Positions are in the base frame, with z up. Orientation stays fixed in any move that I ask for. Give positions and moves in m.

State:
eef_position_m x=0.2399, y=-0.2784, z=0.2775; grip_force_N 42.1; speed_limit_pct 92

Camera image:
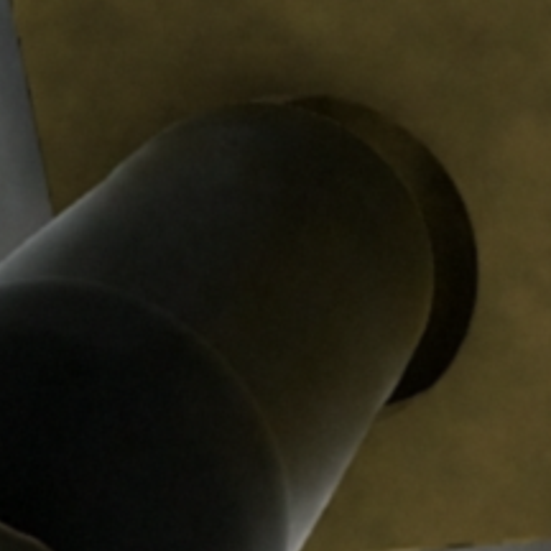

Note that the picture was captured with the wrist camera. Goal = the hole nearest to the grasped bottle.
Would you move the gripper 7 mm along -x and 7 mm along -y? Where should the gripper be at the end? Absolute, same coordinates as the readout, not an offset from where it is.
x=0.2329, y=-0.2854, z=0.2775
